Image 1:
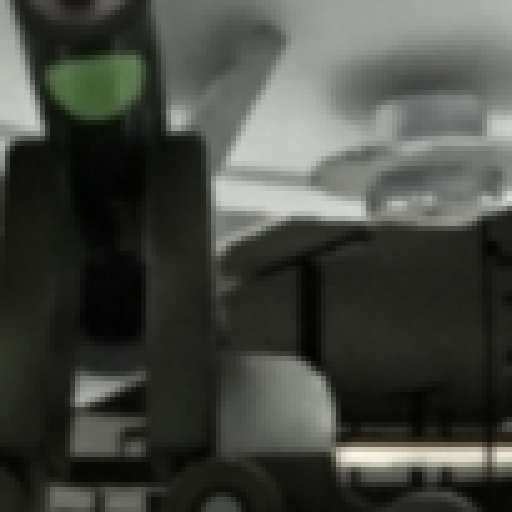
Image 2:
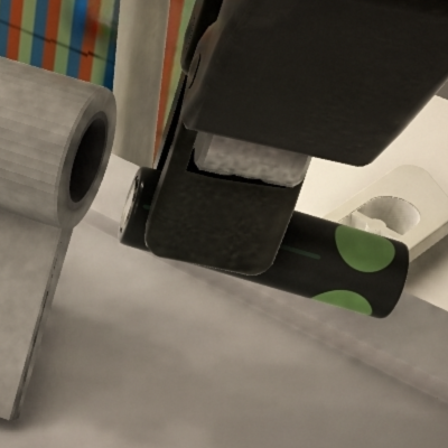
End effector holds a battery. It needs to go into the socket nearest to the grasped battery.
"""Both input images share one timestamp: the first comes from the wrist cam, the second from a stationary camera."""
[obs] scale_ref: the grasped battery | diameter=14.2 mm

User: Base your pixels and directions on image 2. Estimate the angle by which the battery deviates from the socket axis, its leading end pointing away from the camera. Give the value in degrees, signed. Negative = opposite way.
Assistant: -22
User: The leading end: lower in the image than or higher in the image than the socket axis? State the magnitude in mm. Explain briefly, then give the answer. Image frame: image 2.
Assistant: Leading end at (128, 203), socket at (87, 160)
Gap along the axis ≈ 7.7 mm
Pushed straight in, it lands at (87, 190)
Its miss has a component of 29.2 px toward the bottom of the picture
Scale that way ≈ 5.76 px/mm
Offset = 29.2 / 5.76 = 5.1 mm
Answer: 5.1 mm lower
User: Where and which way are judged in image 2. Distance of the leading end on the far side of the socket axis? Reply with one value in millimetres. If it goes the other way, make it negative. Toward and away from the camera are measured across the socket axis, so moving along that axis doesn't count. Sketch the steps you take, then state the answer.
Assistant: Image 2: leading end at (128, 203), socket at (87, 160)
Image 1: leading end at (123, 219), socket at (116, 286)
Let g be the gap along the axis, d the offset away from image 2's camera, and s the offset downward in image 2
s ≈ 5.1 mm
In image 2 it looks 8.9 mm out along the axis: 0.96 g + 0.29 d = 8.9
In image 1 it looks -5.9 mm across the axis (down is positive): -0.99 d - 0.13 s = -5.9
Solving: g = 7.7 mm, d = 5.3 mm
Answer: +5.3
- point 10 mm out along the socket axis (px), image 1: (134, 270)
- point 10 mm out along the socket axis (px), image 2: (141, 177)
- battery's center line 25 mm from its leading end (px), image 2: (263, 243)
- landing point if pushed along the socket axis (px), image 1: (110, 234)
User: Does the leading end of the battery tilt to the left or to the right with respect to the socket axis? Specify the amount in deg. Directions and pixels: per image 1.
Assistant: 17 degrees right
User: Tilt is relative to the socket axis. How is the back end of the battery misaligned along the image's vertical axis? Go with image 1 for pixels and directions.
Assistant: Tilted up
